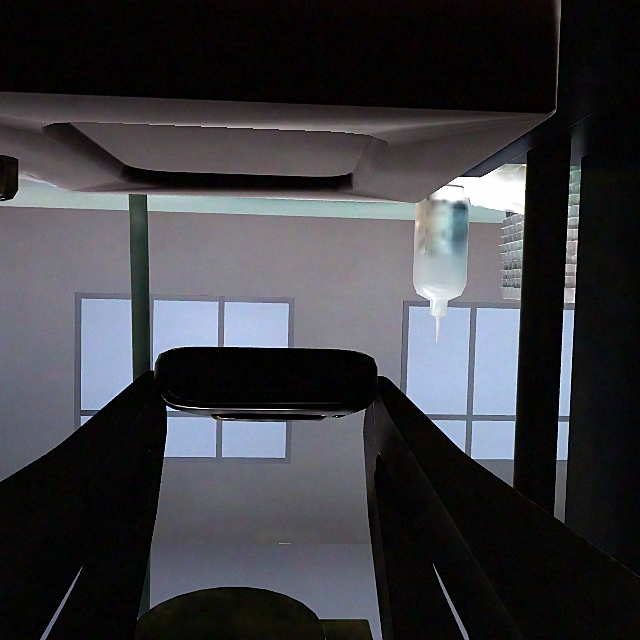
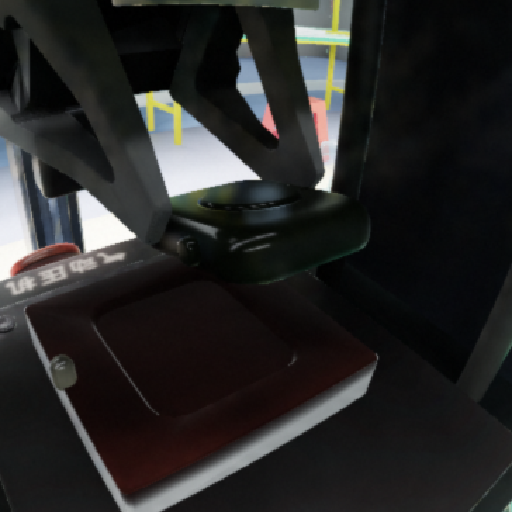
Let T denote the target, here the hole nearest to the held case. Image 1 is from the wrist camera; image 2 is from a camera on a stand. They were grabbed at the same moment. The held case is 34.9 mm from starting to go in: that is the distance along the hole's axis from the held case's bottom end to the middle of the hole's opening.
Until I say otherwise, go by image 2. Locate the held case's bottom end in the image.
(253, 241)

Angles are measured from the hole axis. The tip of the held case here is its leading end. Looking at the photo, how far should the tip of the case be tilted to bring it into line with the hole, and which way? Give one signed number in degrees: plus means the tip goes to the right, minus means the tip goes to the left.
-7.7°

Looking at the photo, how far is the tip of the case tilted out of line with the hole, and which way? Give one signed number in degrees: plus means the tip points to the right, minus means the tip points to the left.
7.7°

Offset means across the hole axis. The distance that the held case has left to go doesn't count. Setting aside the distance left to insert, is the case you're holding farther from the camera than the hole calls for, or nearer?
Nearer

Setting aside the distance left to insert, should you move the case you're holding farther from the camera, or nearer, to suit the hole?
Farther

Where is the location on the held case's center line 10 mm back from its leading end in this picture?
(250, 198)

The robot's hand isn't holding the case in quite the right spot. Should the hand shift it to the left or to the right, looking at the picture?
It should shift it to the left.

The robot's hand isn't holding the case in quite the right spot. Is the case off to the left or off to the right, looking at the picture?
It's off to the right.

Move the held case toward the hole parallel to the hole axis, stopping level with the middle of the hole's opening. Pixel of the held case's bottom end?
(243, 354)

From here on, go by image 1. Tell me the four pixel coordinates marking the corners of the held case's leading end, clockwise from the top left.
(146, 343), (383, 348), (354, 374), (189, 371)

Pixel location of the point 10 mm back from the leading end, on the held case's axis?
(268, 413)

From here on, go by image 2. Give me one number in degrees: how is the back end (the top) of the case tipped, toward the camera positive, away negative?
-11.1°

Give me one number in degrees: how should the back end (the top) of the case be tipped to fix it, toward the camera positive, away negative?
+11.1°

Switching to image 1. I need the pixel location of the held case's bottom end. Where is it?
(269, 361)

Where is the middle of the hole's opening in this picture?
(231, 166)

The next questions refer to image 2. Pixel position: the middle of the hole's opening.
(191, 330)

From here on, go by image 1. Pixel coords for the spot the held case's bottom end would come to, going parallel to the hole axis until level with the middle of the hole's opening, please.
(273, 183)

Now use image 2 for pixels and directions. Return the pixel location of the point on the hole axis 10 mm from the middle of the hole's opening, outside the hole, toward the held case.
(191, 302)
